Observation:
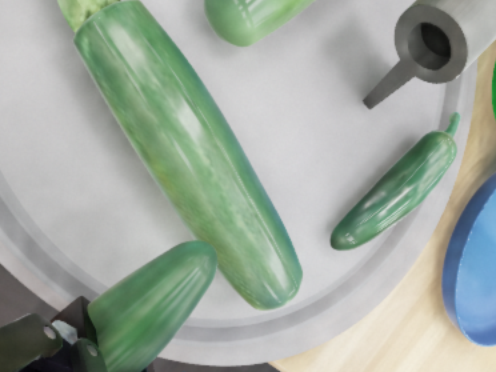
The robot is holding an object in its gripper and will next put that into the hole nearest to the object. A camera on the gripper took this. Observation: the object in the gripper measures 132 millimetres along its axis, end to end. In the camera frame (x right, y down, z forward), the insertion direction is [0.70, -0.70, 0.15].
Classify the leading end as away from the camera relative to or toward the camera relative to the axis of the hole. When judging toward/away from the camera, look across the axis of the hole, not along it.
Away
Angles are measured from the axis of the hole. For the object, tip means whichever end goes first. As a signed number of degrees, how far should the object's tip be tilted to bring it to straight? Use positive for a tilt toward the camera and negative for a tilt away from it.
-5°
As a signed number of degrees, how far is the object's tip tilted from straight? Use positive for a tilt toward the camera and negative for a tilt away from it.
+5°
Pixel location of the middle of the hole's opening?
(428, 47)
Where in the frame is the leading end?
(213, 245)
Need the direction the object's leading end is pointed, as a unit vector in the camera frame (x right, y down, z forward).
[0.72, -0.69, 0.06]
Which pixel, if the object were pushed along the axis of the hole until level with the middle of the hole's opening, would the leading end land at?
(412, 53)
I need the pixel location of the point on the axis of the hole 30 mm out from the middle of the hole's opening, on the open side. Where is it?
(387, 86)
